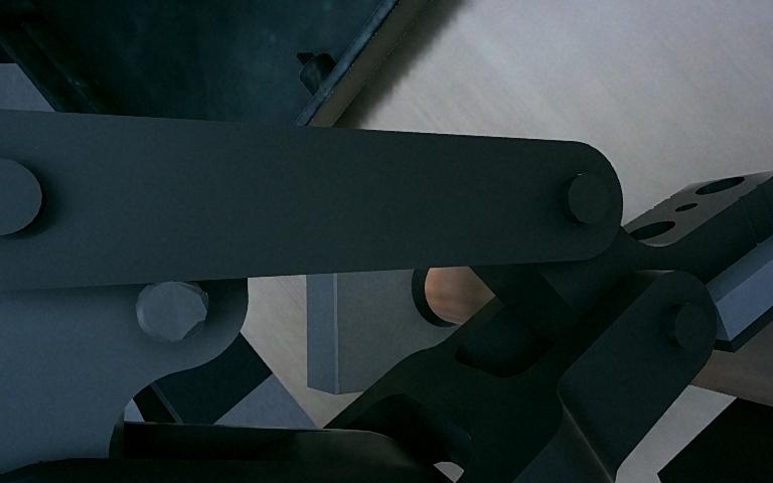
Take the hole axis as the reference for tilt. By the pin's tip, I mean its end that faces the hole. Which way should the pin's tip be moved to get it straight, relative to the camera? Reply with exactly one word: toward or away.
toward
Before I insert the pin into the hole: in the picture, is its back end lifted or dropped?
Dropped
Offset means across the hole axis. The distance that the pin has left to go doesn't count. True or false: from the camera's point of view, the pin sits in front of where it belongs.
False
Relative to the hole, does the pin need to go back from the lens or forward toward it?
Forward toward the lens, 1.7 mm.
